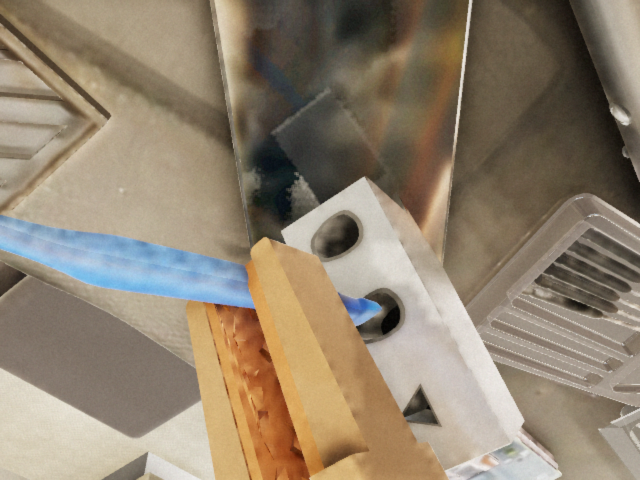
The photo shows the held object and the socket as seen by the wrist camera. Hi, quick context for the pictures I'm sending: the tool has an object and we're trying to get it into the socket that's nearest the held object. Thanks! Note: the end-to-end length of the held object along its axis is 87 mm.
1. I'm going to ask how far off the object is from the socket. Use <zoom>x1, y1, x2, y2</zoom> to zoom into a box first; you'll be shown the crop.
<zoom>300, 270, 400, 370</zoom>
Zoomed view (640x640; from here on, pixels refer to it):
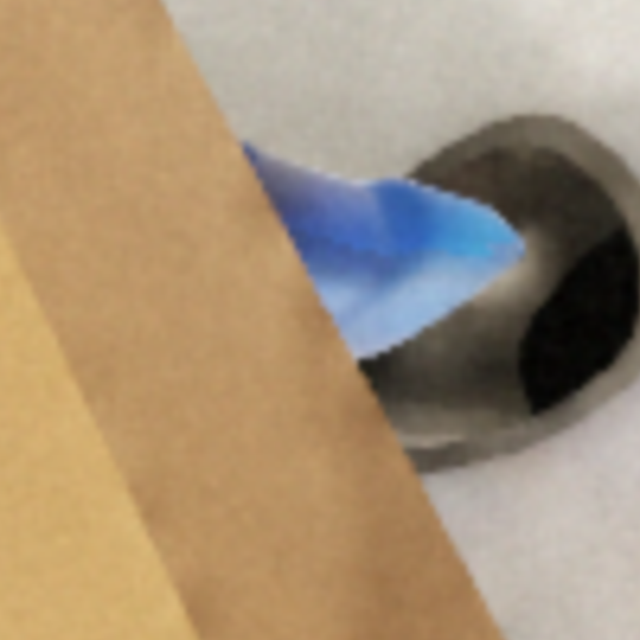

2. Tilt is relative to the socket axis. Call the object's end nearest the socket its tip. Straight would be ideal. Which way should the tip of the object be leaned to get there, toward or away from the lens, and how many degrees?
Away from the lens, 11°

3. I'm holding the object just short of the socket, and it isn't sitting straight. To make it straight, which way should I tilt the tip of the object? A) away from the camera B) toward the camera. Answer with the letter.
A

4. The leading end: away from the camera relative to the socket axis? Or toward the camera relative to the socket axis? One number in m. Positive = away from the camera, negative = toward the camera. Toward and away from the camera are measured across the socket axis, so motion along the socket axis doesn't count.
0.0005

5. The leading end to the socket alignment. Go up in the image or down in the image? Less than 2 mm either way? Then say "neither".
neither

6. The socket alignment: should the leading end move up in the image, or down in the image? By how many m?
Down, 0.0001 m
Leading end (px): (449,290)
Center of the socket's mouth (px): (477,299)
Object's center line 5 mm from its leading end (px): (377,276)
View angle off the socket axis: 20°
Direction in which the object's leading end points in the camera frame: [0.60, 0.22, 0.77]
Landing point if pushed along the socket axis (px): (466,294)
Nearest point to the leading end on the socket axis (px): (460,296)
